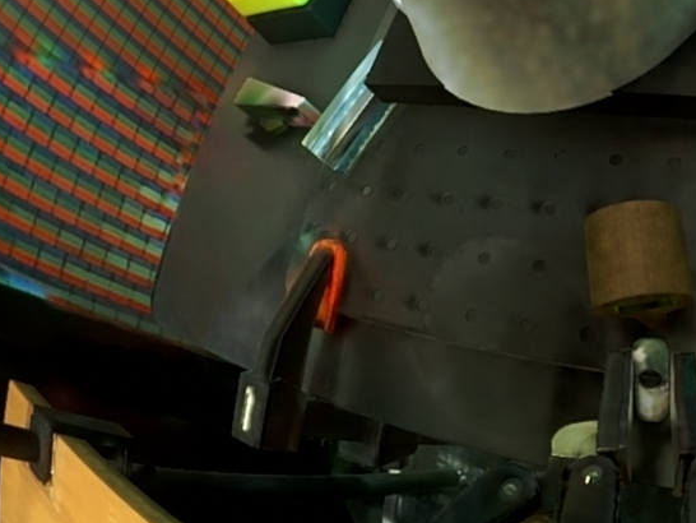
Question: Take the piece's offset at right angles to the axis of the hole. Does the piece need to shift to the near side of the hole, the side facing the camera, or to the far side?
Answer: near

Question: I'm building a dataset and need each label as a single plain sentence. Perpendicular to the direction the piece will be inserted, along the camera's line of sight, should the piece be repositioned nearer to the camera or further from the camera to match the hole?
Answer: It should be repositioned nearer to the camera.

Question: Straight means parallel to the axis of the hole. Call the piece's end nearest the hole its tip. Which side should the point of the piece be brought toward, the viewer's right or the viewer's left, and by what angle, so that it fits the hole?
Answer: The viewer's left, 6°

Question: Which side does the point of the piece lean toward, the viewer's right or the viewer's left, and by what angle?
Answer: The viewer's right, 6°

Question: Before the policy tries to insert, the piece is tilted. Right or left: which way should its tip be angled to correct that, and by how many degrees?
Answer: Left, 6 degrees
